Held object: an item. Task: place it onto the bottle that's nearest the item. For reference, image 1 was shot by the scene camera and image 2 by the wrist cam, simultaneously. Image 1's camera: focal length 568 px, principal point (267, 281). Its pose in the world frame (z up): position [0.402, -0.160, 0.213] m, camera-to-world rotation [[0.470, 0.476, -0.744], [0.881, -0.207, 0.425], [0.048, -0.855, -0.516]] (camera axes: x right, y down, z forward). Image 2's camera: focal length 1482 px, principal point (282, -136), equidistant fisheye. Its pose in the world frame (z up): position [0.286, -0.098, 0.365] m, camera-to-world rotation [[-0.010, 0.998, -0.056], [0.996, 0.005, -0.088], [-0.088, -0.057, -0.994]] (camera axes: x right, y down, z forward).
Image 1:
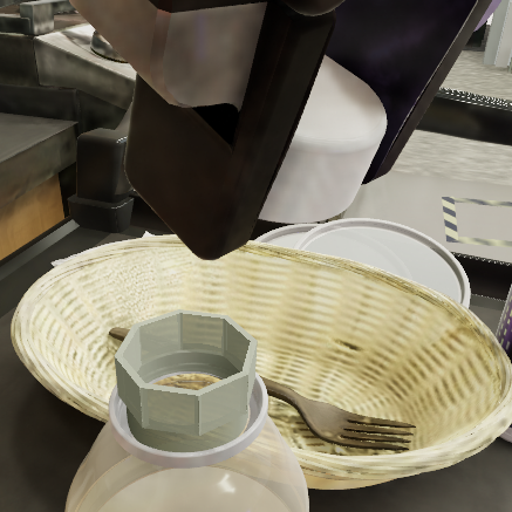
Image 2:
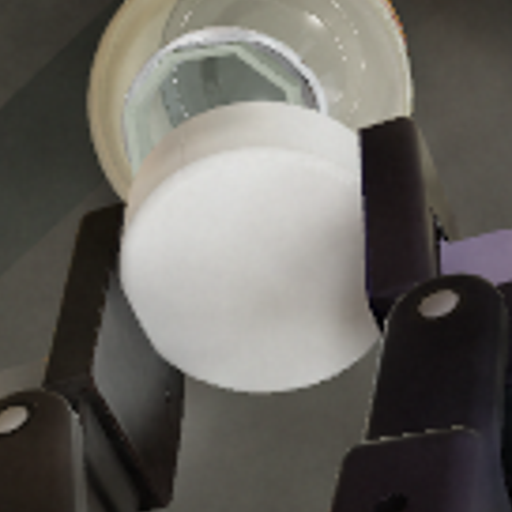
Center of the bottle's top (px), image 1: (187, 347)
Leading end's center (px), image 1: (260, 156)
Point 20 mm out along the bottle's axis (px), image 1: (184, 261)
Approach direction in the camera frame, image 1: [-0.05, 0.85, 0.52]
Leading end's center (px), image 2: (261, 223)
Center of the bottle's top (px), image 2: (213, 135)
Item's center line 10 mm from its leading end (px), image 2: (261, 262)
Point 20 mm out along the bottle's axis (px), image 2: (193, 152)
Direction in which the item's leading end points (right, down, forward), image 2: [-0.02, -0.25, 0.97]
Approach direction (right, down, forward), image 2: [0.09, 0.06, 0.99]
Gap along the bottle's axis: 40.4 mm
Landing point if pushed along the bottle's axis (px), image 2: (288, 175)
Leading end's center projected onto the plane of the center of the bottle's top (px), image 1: (252, 349)
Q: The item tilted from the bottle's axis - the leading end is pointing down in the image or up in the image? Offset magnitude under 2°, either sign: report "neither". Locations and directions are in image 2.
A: Up
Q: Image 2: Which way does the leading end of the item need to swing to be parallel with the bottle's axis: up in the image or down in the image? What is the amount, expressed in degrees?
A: 18° down
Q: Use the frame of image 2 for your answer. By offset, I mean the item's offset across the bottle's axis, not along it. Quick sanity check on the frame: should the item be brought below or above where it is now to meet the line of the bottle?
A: Above
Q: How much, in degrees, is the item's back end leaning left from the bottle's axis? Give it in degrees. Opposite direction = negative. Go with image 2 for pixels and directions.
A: -6
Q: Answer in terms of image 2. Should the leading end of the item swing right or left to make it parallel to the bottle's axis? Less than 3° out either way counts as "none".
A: Right
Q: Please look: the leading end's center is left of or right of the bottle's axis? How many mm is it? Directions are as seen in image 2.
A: 11.5 mm right
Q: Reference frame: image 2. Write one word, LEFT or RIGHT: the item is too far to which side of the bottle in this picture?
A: RIGHT
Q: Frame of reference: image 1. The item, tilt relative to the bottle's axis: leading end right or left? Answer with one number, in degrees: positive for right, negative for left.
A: -12
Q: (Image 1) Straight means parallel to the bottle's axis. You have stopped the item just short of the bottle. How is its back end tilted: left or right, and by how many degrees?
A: Right, 12°
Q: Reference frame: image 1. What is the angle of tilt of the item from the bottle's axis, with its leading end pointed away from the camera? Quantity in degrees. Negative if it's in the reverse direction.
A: +14
